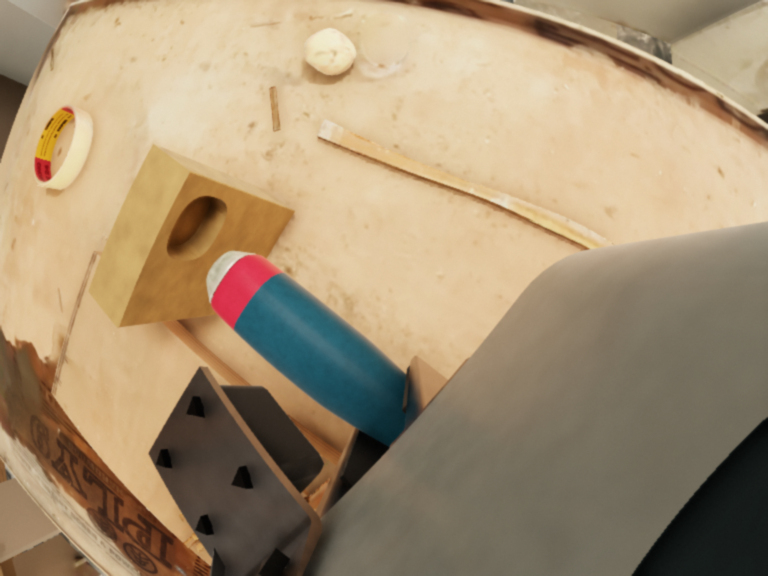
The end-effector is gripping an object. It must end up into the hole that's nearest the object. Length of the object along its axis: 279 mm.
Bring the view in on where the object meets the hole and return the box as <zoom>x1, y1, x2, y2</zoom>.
<zoom>100, 110, 470, 480</zoom>
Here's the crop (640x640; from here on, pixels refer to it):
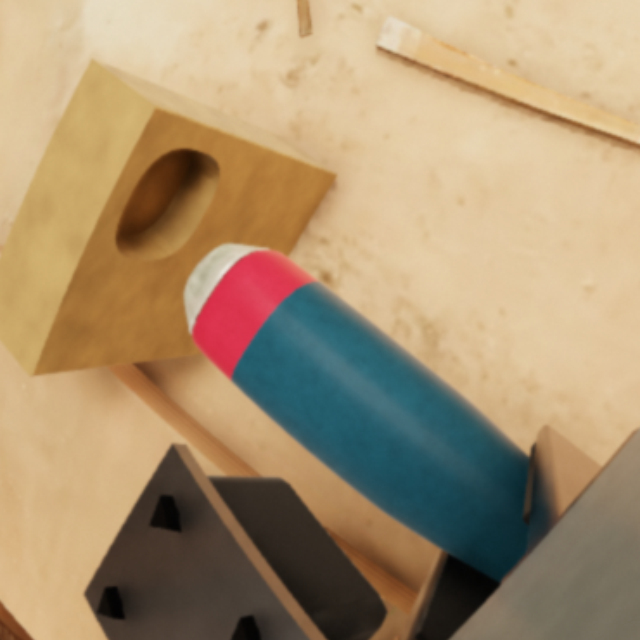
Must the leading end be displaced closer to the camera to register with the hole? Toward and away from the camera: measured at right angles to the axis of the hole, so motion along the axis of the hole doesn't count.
No
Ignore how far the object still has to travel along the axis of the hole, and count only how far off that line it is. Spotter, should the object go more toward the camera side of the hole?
No
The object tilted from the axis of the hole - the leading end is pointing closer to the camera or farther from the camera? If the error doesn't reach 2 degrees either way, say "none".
Closer
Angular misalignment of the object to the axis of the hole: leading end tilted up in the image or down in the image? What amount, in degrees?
1.9 degrees up
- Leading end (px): (206, 269)
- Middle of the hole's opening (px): (169, 206)
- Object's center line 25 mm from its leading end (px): (278, 332)
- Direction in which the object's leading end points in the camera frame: [-0.78, -0.62, 0.02]
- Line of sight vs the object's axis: 68.1 degrees
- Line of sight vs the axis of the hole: 53.6 degrees
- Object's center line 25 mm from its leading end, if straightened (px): (276, 327)
